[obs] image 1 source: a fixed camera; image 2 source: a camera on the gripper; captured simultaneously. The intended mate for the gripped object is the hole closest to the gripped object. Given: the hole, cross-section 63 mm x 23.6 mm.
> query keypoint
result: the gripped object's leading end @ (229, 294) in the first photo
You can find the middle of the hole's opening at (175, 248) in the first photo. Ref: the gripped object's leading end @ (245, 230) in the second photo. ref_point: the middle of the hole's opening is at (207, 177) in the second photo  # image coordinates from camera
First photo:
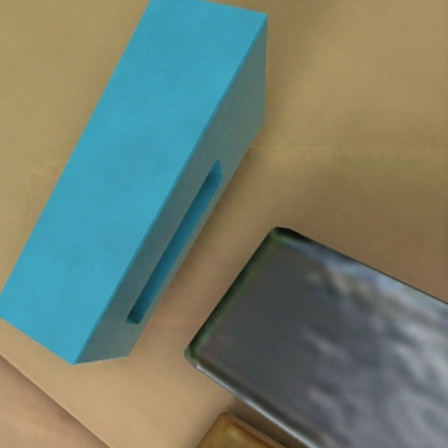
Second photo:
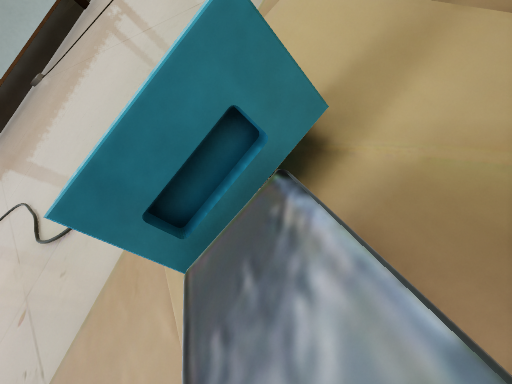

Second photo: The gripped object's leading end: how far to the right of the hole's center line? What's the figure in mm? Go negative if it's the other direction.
9.3
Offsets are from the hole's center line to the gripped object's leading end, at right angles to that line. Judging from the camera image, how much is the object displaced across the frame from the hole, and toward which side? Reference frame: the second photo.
9.3 mm toward the right
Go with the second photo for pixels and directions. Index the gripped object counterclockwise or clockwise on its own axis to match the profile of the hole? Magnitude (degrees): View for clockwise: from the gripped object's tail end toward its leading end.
clockwise, 1°
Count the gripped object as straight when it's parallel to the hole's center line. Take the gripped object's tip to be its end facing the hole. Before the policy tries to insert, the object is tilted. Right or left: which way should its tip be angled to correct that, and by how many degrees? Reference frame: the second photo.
Left, 8 degrees
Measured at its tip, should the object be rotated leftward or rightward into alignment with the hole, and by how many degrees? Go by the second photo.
Leftward, 8°
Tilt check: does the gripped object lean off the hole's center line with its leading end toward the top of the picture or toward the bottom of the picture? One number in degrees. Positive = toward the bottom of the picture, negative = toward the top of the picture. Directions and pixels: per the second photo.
1
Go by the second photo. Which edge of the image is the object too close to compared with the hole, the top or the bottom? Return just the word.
bottom
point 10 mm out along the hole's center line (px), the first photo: (200, 260)
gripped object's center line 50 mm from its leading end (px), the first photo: (368, 376)
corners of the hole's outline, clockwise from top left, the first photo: (218, 156), (223, 178), (139, 324), (123, 322)
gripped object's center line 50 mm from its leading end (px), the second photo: (289, 347)
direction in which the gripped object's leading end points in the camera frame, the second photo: [-0.24, -0.40, 0.88]
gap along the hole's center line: 22.5 mm
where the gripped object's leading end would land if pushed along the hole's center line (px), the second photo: (229, 205)
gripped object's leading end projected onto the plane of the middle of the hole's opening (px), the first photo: (175, 267)
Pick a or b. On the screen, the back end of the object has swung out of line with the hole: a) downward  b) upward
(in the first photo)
a
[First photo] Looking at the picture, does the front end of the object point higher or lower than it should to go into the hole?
higher
